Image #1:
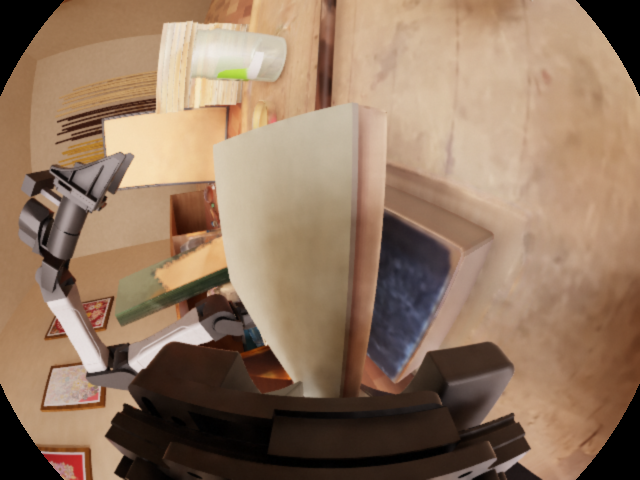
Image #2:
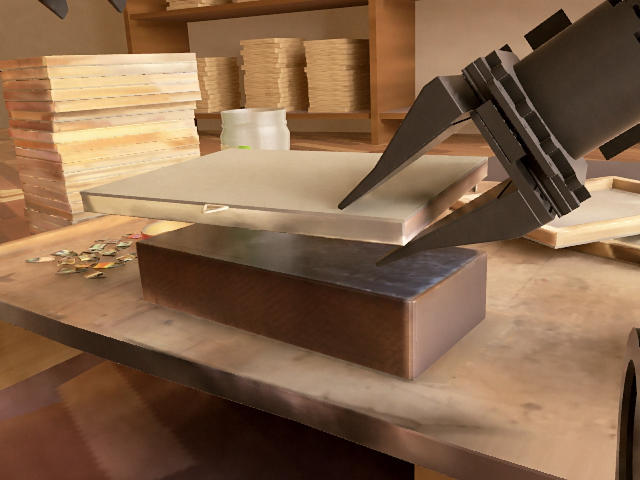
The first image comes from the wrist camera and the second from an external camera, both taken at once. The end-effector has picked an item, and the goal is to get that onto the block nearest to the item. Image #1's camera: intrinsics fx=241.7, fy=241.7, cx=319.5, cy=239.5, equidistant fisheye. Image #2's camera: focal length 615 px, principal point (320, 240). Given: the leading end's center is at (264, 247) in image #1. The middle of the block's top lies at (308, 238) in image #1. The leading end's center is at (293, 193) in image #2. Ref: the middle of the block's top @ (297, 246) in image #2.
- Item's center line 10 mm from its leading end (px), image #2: (292, 178)
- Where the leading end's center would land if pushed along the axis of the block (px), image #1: (308, 238)
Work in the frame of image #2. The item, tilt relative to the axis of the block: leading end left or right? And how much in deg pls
Right, 0.8 degrees
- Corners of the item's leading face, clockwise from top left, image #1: (224, 143), (388, 109), (353, 424), (240, 278)
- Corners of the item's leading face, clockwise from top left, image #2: (83, 211), (230, 163), (487, 175), (405, 246)
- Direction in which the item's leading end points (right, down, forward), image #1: [0.84, -0.21, 0.51]
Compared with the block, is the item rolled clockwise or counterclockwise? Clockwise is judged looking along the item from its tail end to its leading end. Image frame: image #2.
Counterclockwise
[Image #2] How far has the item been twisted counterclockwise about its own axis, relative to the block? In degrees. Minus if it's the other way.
8.4
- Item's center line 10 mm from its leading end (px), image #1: (252, 250)
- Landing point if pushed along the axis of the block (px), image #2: (296, 246)
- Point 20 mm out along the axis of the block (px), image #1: (286, 242)
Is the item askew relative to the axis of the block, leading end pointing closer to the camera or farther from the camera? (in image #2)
Farther
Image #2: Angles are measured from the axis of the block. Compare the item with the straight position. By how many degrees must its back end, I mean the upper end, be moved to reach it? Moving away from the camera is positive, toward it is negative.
+1.9°
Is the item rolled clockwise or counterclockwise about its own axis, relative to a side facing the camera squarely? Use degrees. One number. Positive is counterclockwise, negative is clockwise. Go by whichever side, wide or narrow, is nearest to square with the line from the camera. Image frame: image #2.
-31.4
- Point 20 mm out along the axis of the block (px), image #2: (296, 218)
